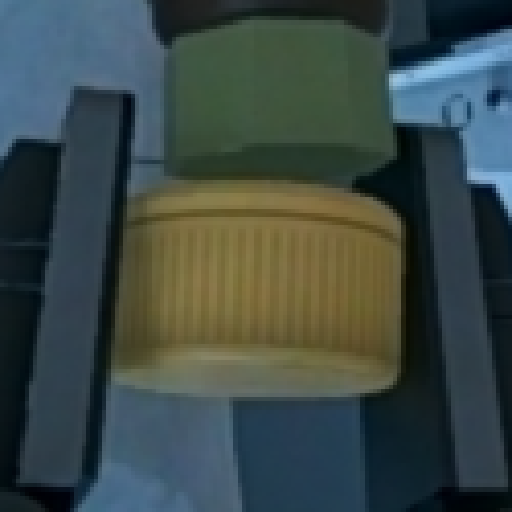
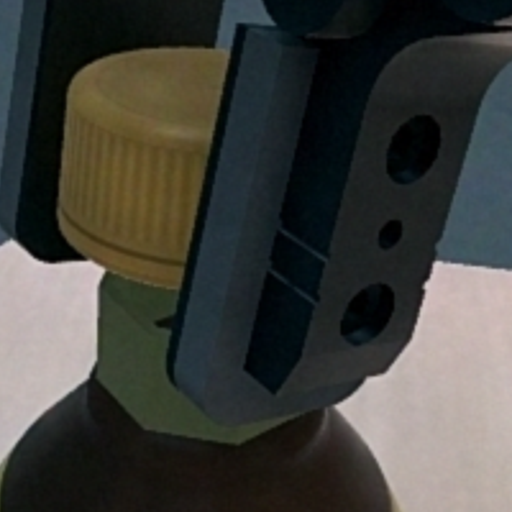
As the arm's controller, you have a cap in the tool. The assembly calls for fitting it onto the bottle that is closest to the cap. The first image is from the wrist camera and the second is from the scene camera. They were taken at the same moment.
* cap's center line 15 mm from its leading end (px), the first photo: (250, 368)
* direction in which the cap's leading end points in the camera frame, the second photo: [-0.12, 0.90, 0.42]
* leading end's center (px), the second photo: (205, 228)
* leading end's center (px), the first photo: (257, 215)
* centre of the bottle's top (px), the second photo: (218, 276)
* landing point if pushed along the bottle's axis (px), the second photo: (202, 266)
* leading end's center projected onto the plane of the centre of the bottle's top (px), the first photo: (255, 167)
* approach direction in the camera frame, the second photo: [-0.13, 0.84, 0.53]
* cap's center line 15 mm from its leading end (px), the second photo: (215, 99)
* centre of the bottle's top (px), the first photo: (278, 166)
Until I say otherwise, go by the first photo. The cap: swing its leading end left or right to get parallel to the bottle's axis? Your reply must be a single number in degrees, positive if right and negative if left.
-4.6
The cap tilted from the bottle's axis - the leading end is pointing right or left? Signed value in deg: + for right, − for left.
+4.6
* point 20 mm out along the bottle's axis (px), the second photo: (232, 116)
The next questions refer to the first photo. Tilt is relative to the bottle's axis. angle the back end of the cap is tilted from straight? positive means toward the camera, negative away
+5.4°
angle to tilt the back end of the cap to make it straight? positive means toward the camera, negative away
-5.4°
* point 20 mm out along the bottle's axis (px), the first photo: (286, 366)
